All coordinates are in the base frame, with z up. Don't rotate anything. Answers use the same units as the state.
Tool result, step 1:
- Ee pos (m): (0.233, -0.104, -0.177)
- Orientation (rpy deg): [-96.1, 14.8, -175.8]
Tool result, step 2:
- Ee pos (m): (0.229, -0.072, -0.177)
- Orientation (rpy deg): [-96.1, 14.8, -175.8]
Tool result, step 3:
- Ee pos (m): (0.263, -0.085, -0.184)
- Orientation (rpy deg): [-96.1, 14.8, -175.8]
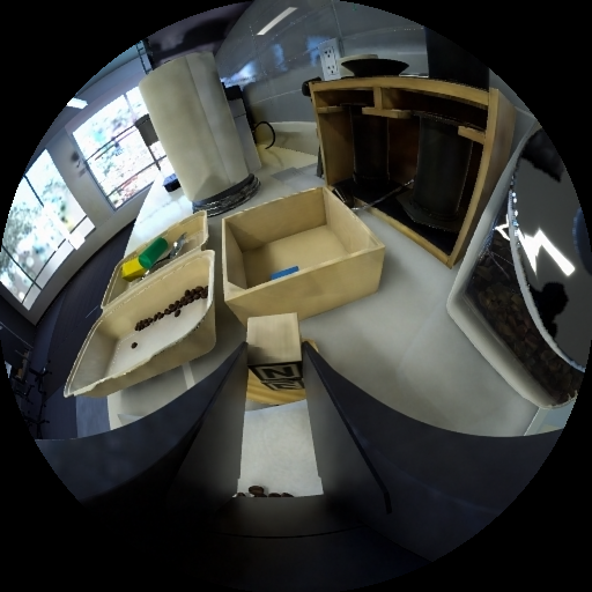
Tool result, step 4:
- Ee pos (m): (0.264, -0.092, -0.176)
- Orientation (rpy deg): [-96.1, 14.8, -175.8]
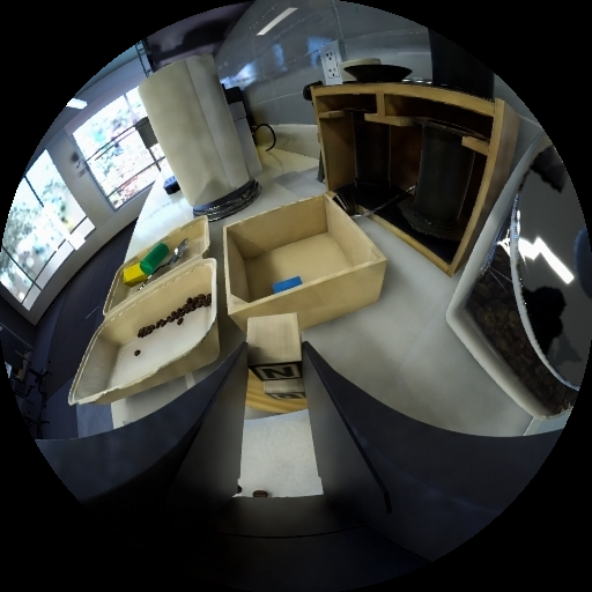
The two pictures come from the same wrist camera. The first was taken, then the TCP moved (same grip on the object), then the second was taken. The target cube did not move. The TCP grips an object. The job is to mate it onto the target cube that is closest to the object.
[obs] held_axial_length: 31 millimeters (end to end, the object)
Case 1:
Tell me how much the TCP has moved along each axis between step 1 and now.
(0.031, 0.012, 0.001)

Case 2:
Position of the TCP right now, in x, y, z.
(0.264, -0.092, -0.176)
